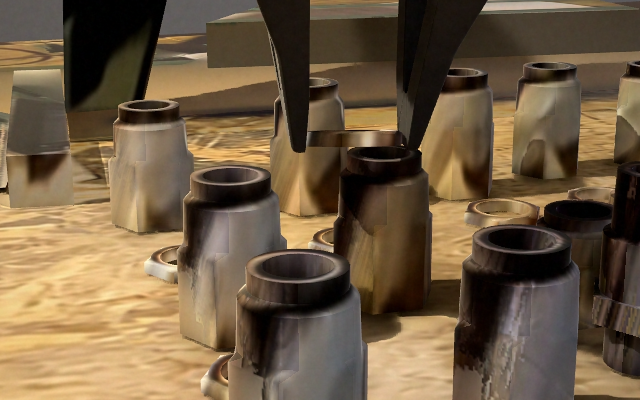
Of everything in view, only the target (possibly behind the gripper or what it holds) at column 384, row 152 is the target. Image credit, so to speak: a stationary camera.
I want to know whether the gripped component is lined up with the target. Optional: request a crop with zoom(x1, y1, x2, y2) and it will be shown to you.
zoom(180, 10, 460, 290)
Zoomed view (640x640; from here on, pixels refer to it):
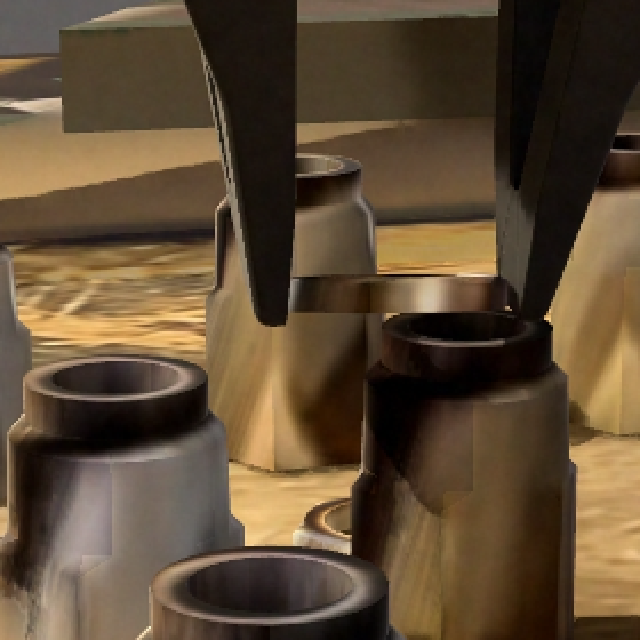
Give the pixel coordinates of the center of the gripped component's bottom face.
[396, 309]
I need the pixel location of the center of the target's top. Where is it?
[466, 326]
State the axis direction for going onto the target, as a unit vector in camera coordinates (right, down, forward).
[0.00, 0.96, 0.28]
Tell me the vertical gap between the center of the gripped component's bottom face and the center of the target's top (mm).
4.1
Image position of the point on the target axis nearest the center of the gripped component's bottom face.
[467, 293]
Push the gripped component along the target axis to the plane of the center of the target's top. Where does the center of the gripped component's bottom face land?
[396, 342]
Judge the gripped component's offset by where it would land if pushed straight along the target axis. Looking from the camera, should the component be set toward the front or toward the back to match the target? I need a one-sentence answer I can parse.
It should be set toward the back.
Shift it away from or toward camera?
Away
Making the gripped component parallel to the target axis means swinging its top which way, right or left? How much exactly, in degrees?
1° right
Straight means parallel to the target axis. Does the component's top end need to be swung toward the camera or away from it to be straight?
The top end needs to be swung toward the camera.
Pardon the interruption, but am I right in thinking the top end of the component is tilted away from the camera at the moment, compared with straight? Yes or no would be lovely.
Yes
